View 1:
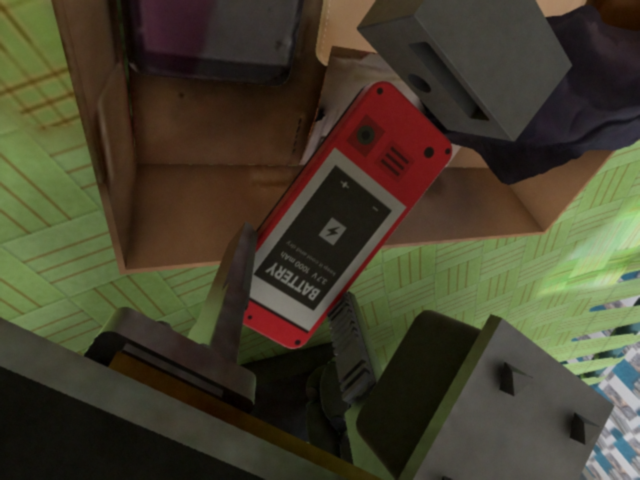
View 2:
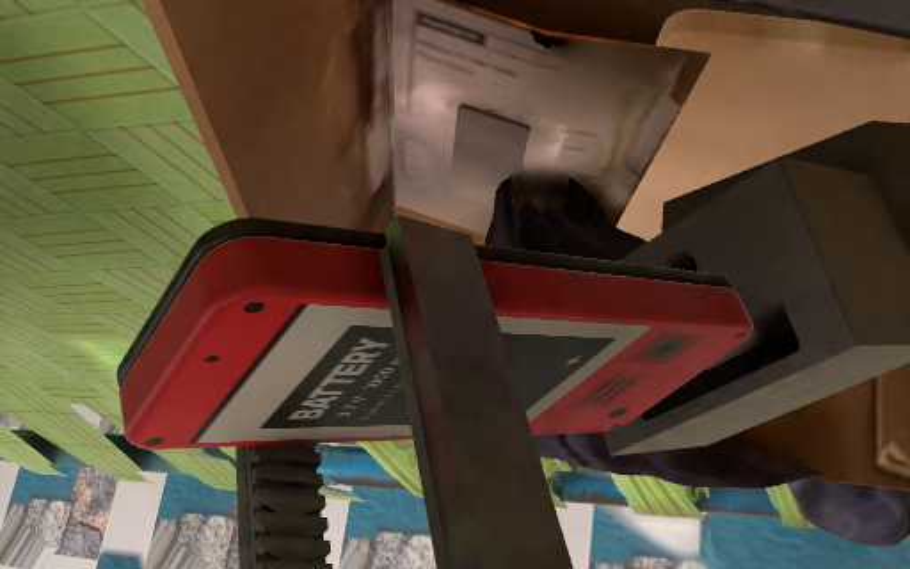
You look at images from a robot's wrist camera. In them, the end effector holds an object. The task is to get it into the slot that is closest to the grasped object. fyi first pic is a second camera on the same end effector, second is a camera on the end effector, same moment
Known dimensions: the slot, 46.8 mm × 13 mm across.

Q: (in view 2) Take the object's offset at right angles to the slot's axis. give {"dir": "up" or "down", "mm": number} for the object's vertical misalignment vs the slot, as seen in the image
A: {"dir": "up", "mm": 0.8}
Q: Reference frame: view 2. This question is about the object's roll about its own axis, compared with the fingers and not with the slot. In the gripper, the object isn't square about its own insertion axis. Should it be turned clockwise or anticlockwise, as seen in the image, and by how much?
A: anticlockwise, 3°
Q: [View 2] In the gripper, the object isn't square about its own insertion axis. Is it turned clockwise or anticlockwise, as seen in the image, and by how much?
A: clockwise, 3°
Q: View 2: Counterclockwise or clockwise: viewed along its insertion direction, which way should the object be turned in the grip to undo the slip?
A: It should be turned counterclockwise in the grip.
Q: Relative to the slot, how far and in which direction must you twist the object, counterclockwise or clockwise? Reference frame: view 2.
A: Twist it 8° clockwise.
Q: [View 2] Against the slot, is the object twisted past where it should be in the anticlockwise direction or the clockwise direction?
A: anticlockwise
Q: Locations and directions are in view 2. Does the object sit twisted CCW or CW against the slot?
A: It sits twisted 8° CCW.
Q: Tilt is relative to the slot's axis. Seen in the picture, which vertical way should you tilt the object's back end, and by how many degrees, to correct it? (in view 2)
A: Down, 2°
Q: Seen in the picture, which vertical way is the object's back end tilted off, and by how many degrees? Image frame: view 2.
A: Up, 2°
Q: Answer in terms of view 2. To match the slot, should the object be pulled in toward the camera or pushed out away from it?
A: Pushed out
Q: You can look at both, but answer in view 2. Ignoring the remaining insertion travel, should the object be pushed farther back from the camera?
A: Yes.
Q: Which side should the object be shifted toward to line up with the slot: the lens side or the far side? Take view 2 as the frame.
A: the far side
